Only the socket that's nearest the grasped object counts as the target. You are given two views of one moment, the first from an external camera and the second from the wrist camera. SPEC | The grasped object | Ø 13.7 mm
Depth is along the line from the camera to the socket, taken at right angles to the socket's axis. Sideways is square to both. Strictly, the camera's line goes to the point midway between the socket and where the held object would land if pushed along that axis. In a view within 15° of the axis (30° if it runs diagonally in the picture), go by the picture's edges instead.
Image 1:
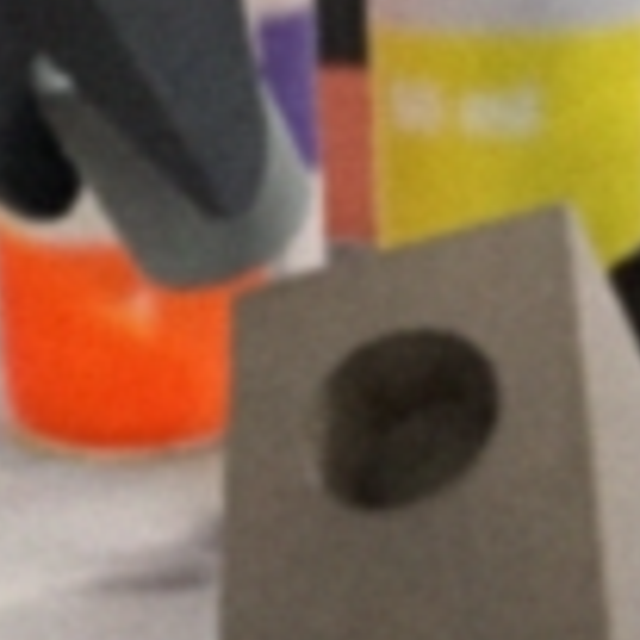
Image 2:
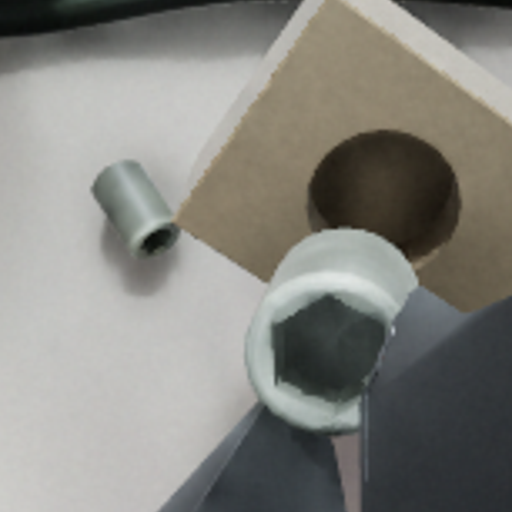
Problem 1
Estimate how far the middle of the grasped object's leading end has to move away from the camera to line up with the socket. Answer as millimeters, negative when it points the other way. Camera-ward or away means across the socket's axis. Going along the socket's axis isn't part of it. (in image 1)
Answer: -3.8

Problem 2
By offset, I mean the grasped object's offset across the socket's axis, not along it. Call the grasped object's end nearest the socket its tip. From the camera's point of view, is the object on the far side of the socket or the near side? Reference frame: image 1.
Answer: The far side

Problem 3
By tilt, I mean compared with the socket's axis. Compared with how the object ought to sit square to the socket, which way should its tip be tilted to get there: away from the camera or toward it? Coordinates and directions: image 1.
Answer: Away from the camera

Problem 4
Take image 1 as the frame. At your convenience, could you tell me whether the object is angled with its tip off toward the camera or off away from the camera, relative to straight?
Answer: Toward

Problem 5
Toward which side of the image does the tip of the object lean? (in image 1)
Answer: Left

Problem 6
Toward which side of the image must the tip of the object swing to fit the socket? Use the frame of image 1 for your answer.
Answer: Right
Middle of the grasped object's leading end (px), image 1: [225, 227]
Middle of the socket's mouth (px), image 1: [397, 416]
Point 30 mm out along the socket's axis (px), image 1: [232, 171]
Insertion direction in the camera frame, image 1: [0.42, 0.54, 0.73]
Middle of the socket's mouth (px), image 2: [383, 205]
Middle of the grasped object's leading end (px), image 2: [346, 299]
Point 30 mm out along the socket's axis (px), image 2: [394, 309]
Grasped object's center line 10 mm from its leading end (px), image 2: [337, 330]
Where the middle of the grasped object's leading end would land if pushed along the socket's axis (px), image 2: [345, 222]
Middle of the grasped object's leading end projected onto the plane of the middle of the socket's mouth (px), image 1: [350, 404]
